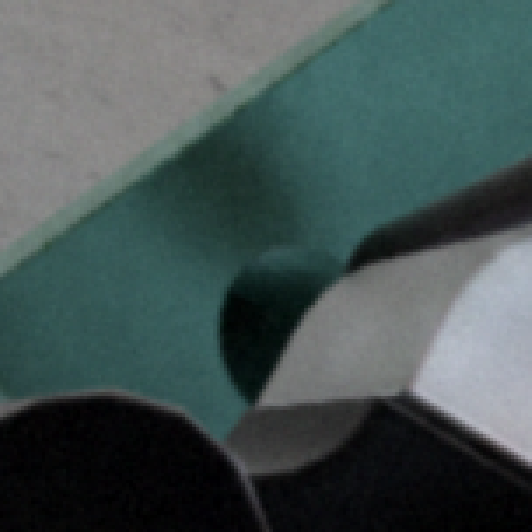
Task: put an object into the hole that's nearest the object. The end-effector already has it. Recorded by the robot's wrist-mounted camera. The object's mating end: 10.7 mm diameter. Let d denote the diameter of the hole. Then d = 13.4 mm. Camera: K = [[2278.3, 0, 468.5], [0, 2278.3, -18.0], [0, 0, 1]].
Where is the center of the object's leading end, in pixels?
(399, 300)
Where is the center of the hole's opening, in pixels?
(301, 335)
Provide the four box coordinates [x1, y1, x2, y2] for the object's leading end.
[333, 228, 462, 373]
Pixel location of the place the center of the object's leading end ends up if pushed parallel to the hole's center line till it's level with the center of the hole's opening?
(327, 325)
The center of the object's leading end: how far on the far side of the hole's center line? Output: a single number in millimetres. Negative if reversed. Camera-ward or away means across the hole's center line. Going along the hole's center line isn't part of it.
2.3
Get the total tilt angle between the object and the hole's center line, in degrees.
1°
